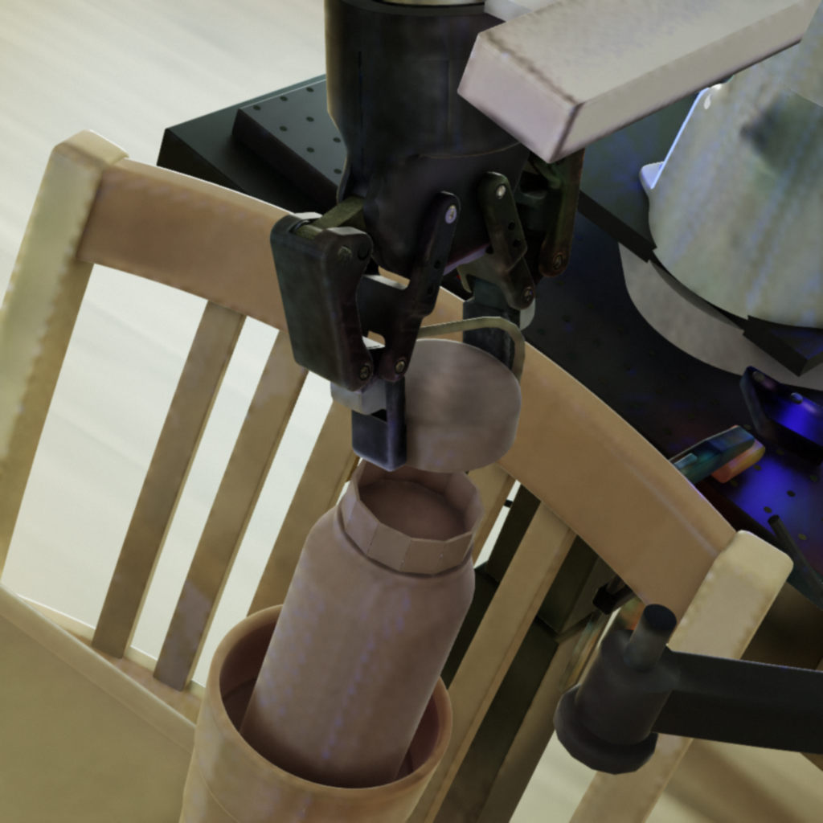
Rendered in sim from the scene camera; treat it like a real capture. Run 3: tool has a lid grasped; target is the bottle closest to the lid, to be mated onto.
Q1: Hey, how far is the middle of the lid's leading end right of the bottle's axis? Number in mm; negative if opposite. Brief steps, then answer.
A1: Leading end at (436,423), bottle at (418,493)
Gap along the axis ≈ 36.9 mm
Pushed straight on, it lands at (409,493)
Its miss has a component of 8.4 px left
Scale that way ≈ 2.61 px/mm
Offset = 8.4 / 2.61 = 3.2 mm
So: -3.2

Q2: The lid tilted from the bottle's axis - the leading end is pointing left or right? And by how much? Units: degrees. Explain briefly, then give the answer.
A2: Leading end at (436,423)
30 mm back along its center line: (446,358)
If it were straight, that would be at (459,363)
The difference has a component of 14.1 px left
At about 2.75 px/mm, that's 14.1 / 2.75 = 5.1 mm
Its back end leans asin(5.1 / 30) = 10° that way, so its leading end points right
So: right, 10°

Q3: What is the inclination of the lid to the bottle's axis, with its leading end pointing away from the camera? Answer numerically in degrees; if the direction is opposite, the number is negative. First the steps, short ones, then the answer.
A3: If it were straight, the lid would be seen about 51° from end-on
It's seen about 53° from end-on
Its back end leans 53 - 51 = 2° away from the camera, so its leading end points towards the camera
So: -2

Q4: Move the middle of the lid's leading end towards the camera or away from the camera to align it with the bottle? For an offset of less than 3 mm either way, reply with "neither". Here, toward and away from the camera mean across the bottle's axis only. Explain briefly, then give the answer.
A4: Leading end at (436,423), bottle at (418,493)
Gap along the axis ≈ 36.9 mm
Pushed straight on, it lands at (409,493)
Its miss has a component of 3.1 px towards the camera
Scale that way ≈ 1.7 px/mm
Offset = 3.1 / 1.7 = 1.8 mm
So: neither

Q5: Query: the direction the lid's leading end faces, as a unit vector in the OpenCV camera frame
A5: [-0.11, 0.79, 0.60]

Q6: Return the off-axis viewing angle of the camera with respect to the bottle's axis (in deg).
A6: 49°

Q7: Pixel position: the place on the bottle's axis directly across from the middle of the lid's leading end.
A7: (446,423)
